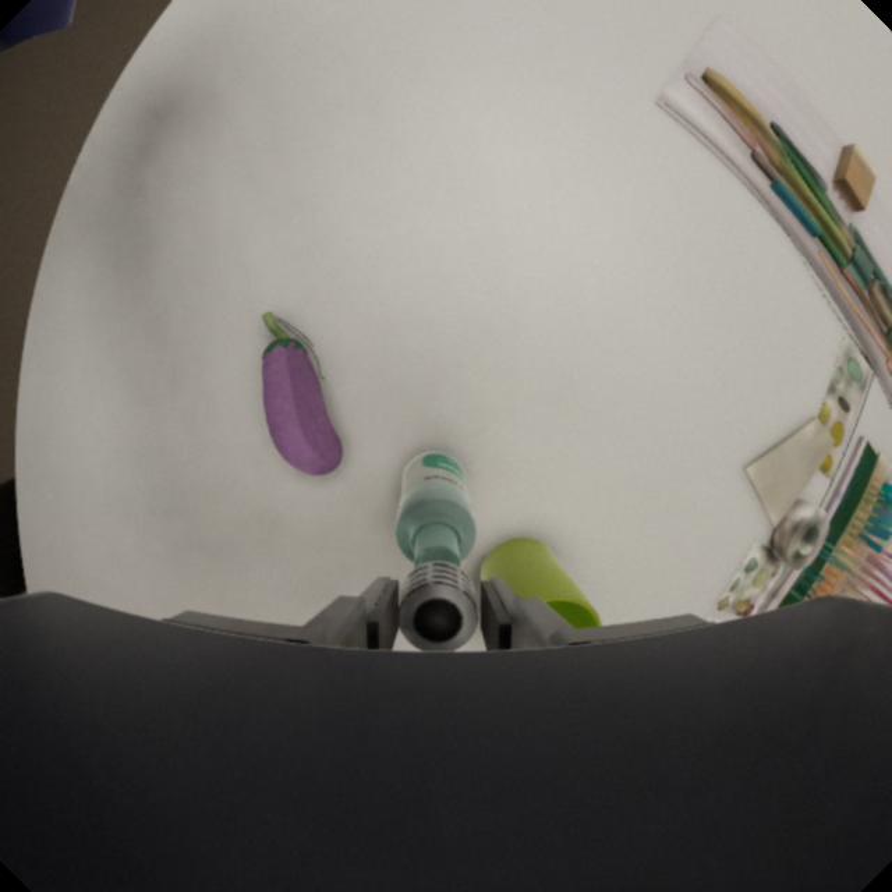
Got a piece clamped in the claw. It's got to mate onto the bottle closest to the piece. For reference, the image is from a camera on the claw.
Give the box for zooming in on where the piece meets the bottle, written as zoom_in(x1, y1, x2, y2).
zoom_in(310, 460, 520, 670)
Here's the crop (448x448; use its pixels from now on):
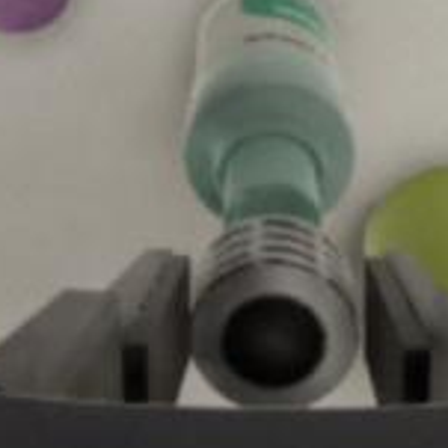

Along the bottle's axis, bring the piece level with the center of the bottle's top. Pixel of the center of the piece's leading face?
[270, 205]

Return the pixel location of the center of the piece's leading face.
[273, 289]

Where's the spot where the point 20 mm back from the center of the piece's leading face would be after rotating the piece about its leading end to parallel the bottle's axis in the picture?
[276, 362]

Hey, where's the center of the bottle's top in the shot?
[272, 225]

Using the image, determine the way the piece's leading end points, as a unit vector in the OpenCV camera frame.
[-0.02, 0.00, 1.00]

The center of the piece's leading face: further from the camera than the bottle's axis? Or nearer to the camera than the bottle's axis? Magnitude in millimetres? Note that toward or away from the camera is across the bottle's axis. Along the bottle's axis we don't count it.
nearer, 4.8 mm

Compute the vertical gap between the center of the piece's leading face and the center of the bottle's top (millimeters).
29.7 mm

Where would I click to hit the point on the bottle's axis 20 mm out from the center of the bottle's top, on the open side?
[274, 280]

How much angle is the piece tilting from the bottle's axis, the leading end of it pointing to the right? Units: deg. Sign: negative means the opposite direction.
1

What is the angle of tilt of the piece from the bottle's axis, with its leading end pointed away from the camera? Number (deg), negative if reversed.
15

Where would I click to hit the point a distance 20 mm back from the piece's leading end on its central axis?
[273, 334]
